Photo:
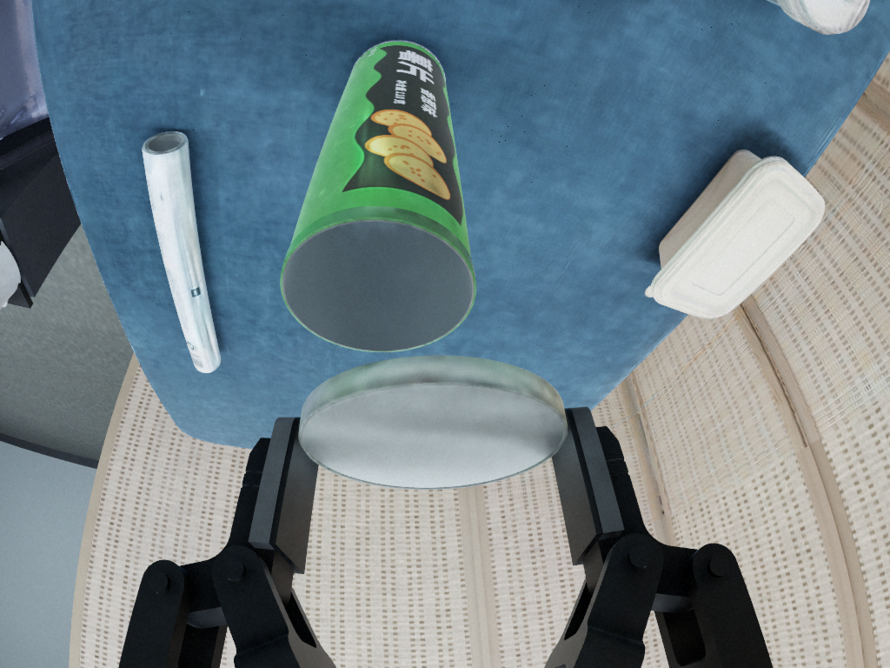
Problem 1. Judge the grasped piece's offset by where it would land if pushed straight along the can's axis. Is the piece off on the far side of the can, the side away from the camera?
No
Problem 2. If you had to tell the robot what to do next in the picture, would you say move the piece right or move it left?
I'd say move it left.
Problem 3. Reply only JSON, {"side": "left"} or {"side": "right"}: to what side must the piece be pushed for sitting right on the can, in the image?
{"side": "left"}
